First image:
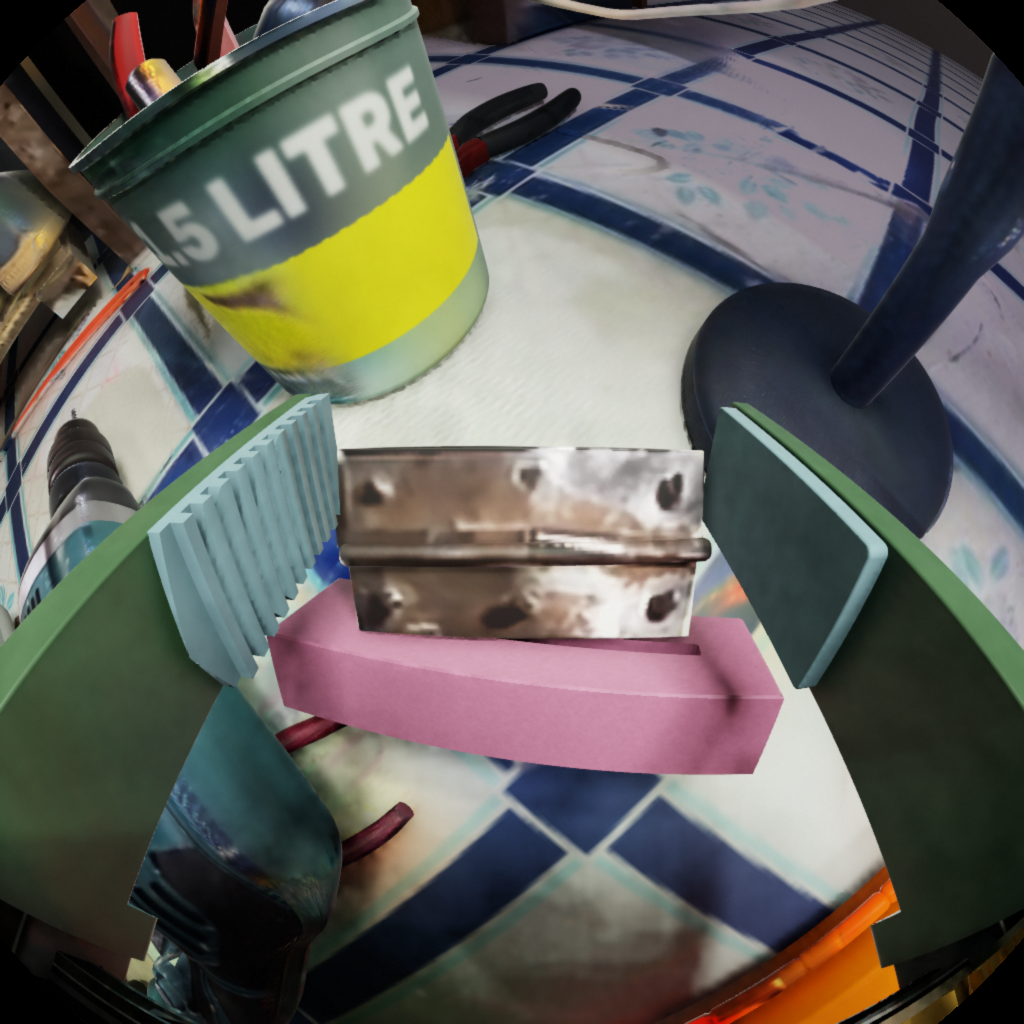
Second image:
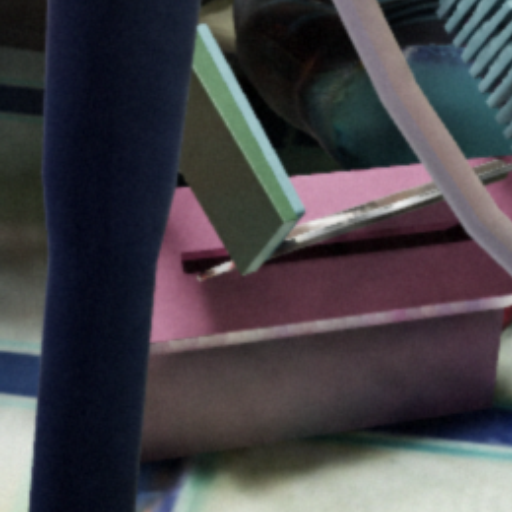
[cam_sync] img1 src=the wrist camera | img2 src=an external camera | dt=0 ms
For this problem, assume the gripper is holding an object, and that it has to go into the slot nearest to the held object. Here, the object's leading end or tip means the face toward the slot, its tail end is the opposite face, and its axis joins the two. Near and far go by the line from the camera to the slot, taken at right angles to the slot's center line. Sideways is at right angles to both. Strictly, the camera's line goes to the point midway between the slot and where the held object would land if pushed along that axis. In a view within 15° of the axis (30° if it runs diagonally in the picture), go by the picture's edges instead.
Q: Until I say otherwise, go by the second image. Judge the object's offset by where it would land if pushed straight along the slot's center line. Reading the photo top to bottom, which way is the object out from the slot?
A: Toward the top
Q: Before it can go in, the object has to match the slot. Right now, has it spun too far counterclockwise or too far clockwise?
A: counterclockwise
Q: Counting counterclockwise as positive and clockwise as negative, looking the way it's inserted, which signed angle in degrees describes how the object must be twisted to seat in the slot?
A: -10°
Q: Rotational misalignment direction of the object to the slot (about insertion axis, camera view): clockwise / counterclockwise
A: counterclockwise
